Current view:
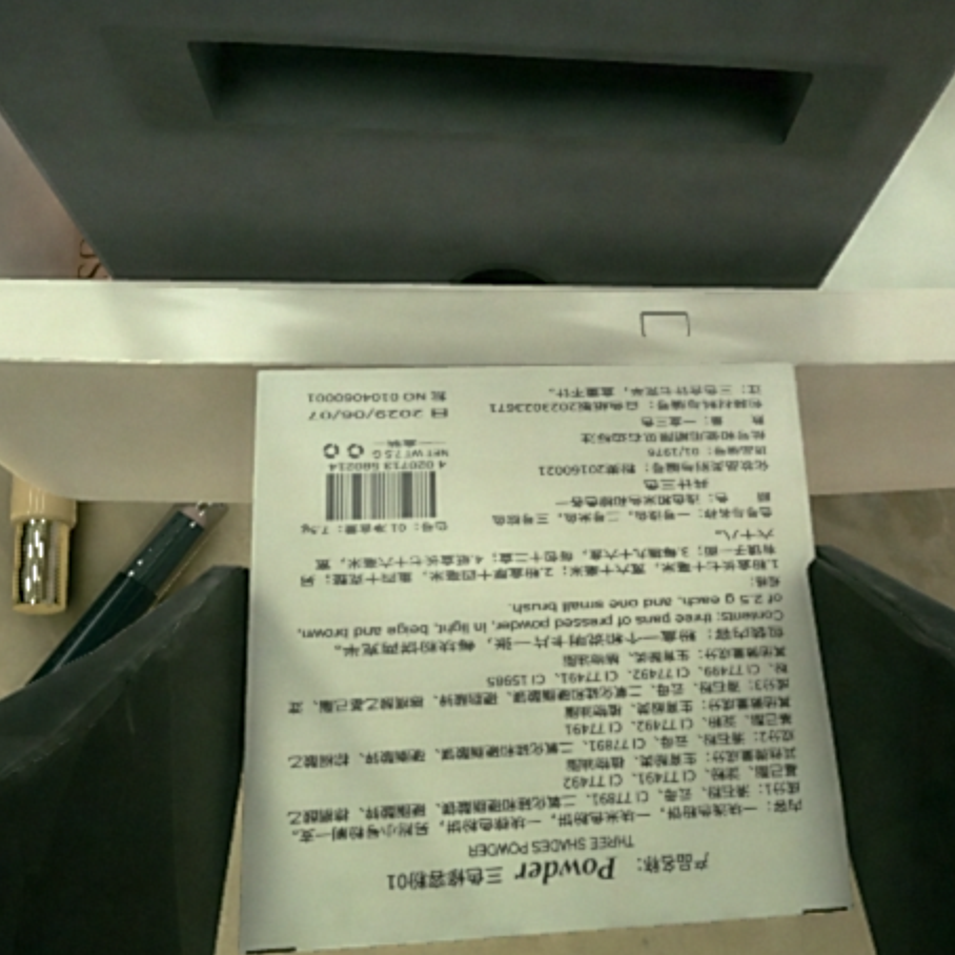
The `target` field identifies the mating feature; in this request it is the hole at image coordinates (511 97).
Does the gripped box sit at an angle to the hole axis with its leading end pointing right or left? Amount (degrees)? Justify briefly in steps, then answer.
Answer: Leading end at (532, 384)
50 mm back along its center line: (545, 720)
If it were straight, that would be at (539, 720)
The difference has a component of 6.1 px right
At about 7.25 px/mm, that's 6.1 / 7.25 = 0.8 mm
Its tail end leans asin(0.8 / 50) = 1° that way, so its leading end points left
Answer: left, 1°
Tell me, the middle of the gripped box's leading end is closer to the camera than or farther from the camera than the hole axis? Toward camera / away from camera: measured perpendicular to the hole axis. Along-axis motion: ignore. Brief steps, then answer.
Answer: Leading end at (532, 384), hole at (511, 97)
Gap along the axis ≈ 28.8 mm
Pushed straight in, it lands at (528, 214)
Its miss has a component of 116.1 px farther from the camera
Scale that way ≈ 4.04 px/mm
Offset = 116.1 / 4.04 = 28.7 mm
Answer: farther
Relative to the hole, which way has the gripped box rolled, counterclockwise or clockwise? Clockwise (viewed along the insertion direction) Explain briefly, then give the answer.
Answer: Across its leading end, its midline runs from (267, 389) to (783, 380)
Matched to the hole, that would run from (265, 386) to (781, 383)
So it's rolled about 2° counterclockwise
Answer: counterclockwise
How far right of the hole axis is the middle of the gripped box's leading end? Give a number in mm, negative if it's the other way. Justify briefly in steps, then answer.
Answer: Leading end at (532, 384), hole at (511, 97)
Gap along the axis ≈ 28.8 mm
Pushed straight in, it lands at (528, 214)
Its miss has a component of 14.8 px right
Scale that way ≈ 6.95 px/mm
Offset = 14.8 / 6.95 = 2.1 mm
Answer: +2.1
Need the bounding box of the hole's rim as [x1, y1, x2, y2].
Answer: [184, 38, 816, 145]
